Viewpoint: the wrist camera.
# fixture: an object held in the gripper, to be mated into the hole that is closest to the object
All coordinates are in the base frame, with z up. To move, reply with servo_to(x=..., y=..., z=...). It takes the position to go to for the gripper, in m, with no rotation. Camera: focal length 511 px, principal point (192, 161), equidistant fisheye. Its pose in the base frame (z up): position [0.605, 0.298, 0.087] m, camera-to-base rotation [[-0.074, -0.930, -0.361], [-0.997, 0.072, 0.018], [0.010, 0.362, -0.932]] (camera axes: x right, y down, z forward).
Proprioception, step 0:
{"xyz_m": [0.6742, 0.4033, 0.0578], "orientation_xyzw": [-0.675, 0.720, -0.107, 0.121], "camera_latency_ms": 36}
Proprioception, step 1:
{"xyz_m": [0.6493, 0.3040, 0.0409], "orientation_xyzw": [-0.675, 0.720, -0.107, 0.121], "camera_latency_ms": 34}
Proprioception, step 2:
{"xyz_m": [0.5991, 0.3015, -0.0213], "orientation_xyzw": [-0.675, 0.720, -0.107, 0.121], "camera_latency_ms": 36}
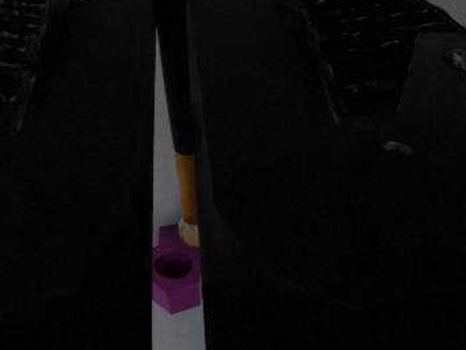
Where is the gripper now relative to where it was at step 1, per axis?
[-0.0502, -0.0025, -0.0622]
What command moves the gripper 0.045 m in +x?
servo_to(x=0.6441, y=0.3015, z=-0.0213)
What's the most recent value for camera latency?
36 ms
